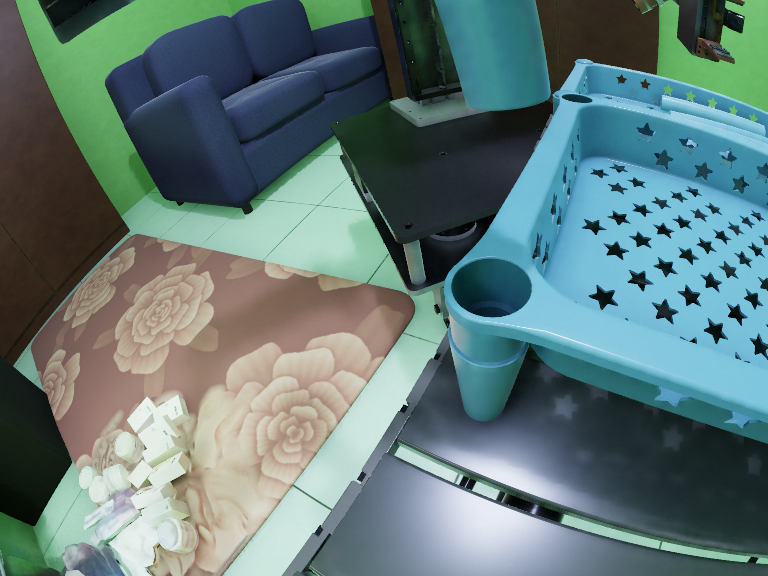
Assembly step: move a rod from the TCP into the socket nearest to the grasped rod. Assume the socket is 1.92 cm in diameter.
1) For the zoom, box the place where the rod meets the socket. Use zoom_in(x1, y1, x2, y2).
zoom_in(290, 0, 730, 440)
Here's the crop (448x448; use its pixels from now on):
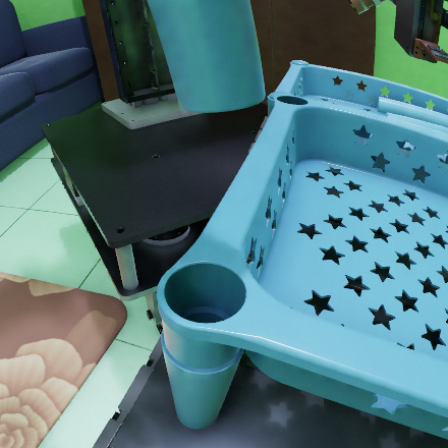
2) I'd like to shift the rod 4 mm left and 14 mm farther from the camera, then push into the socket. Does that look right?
Not yet. That move goes the wrong way. Swing the rod's top 7° right, pivoting on its leading end. Move the rod 4 mm left and 14 mm closer to the camera. Then guide it straight in.
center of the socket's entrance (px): (205, 289)
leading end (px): (222, 103)
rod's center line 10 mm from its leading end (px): (212, 55)
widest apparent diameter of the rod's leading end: 87 px
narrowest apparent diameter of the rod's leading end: 24 px
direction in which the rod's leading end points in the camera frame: [0.31, 0.69, 0.65]
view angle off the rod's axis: 74°
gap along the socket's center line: 39 mm
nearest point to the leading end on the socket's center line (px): (202, 126)
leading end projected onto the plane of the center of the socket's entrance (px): (223, 251)
